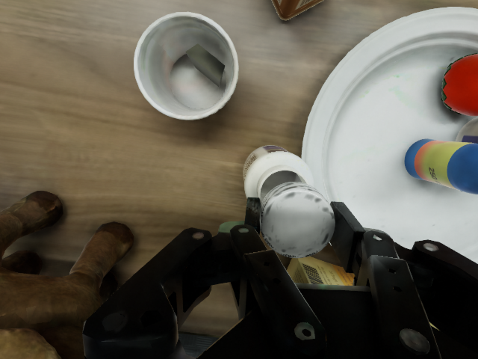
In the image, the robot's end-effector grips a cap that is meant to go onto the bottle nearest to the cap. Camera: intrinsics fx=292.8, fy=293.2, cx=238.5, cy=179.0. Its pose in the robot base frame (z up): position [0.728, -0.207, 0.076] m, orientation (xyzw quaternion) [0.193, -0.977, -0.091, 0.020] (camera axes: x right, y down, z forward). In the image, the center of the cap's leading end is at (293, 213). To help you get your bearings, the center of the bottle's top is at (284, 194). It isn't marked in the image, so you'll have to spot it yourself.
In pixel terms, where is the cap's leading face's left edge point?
(259, 212)
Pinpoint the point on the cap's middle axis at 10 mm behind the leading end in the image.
(295, 219)
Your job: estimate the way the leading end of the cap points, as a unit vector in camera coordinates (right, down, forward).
[0.05, -0.23, 0.97]
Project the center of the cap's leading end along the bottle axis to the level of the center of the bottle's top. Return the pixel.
(291, 210)
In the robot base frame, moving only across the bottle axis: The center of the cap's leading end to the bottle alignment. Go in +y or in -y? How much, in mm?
7.5 mm -y
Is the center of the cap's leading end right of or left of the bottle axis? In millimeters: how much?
4.5 mm right
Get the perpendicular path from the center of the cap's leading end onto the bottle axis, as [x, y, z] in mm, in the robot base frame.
[7.9, -7.5, 0.0]
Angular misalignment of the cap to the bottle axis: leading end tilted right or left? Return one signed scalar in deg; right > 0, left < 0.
3
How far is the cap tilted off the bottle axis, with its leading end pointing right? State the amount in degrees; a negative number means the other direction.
3
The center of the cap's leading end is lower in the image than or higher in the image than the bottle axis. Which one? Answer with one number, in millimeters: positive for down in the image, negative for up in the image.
10.0
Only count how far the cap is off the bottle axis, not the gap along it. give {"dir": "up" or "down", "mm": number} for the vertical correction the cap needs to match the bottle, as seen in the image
{"dir": "up", "mm": 10.0}
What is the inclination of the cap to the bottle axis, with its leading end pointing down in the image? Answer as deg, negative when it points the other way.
-2
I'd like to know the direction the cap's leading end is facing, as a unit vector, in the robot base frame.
[-0.03, -0.06, -1.00]
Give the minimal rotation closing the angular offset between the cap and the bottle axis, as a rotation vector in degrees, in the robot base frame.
[3, -2, 0]
